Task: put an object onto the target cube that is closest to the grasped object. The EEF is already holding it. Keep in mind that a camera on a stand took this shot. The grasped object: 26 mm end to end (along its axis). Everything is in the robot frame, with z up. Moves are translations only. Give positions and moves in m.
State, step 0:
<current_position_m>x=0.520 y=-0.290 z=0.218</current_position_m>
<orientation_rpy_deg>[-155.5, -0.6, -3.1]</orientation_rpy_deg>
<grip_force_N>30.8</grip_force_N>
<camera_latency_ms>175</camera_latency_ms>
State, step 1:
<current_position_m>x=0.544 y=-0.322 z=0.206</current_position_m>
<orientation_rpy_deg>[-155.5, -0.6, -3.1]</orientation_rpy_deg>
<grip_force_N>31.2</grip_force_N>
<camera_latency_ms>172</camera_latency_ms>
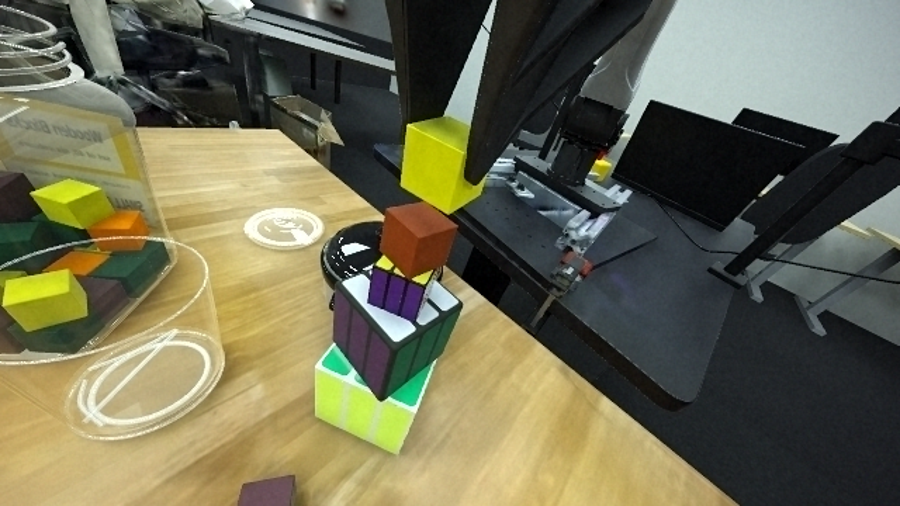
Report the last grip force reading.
31.2 N
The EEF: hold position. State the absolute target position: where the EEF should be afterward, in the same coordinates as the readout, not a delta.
x=0.544 y=-0.322 z=0.206
